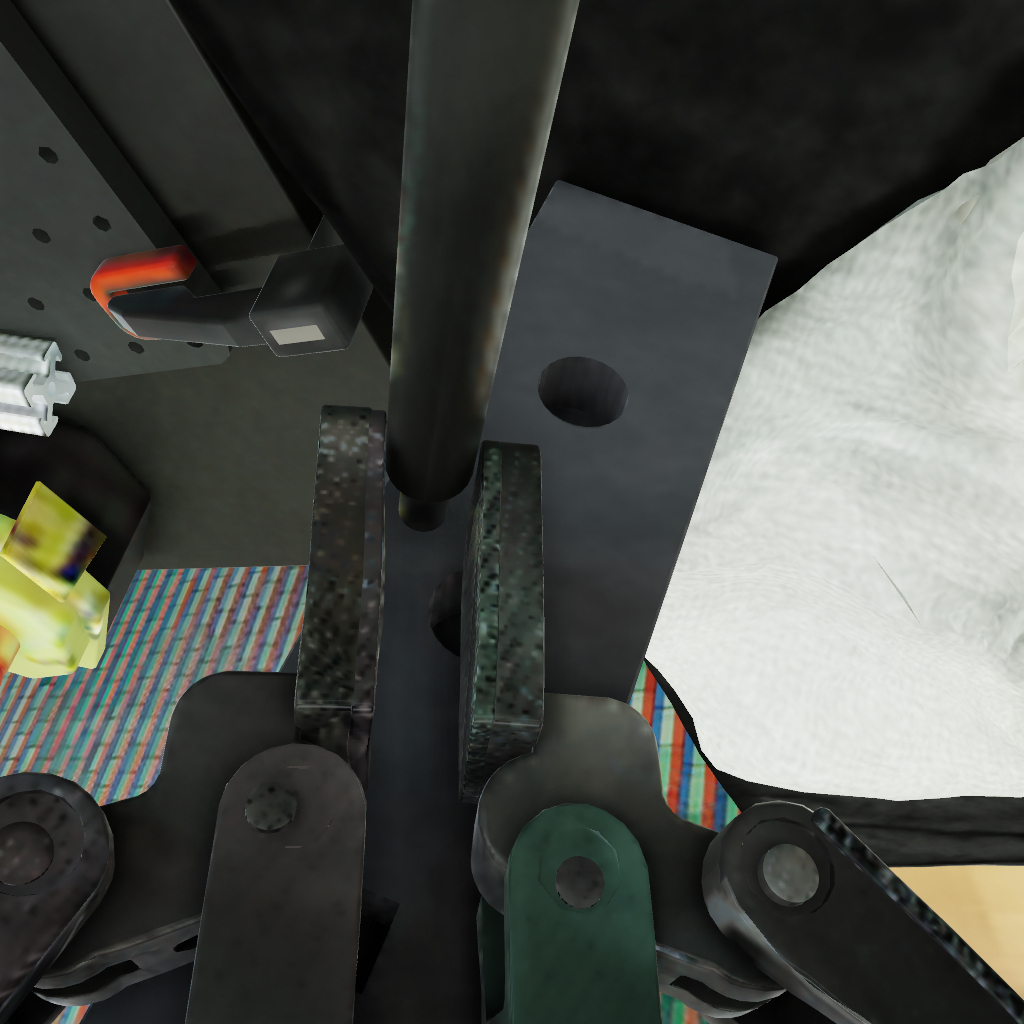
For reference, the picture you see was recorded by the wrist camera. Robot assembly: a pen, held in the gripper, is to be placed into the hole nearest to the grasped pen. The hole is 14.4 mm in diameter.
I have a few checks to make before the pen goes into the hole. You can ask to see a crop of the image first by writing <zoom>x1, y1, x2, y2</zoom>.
<zoom>70, 180, 680, 790</zoom>
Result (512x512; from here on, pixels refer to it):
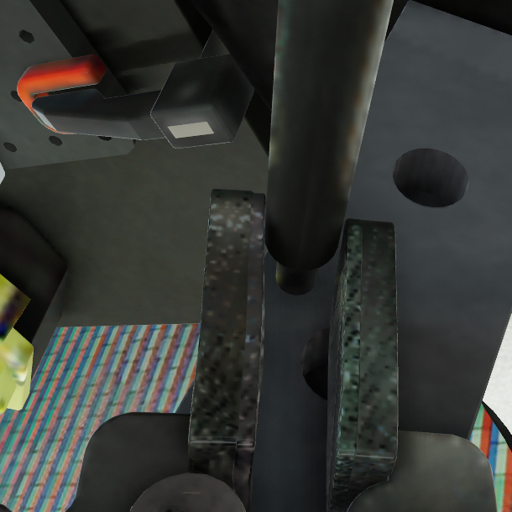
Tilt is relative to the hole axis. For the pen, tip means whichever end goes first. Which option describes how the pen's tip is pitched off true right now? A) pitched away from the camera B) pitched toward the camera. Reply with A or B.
A
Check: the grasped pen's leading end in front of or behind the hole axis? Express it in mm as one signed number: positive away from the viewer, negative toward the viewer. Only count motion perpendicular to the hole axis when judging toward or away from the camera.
+5.4
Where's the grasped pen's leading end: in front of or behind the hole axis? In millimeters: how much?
Behind, 5.4 mm
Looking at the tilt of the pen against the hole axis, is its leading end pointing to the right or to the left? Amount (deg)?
Left, 1 degree
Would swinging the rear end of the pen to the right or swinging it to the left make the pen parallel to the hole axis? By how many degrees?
Left, 1 degree
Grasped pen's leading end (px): (296, 276)
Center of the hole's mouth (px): (346, 364)
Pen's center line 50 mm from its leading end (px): (327, 60)
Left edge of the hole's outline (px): (300, 356)
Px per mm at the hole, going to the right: 6.3
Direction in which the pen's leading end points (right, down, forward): [-0.14, 0.42, 0.90]
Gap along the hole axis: 14.1 mm
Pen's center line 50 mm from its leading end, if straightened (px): (325, 3)
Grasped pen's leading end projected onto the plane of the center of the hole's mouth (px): (291, 325)
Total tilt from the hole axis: 9 degrees
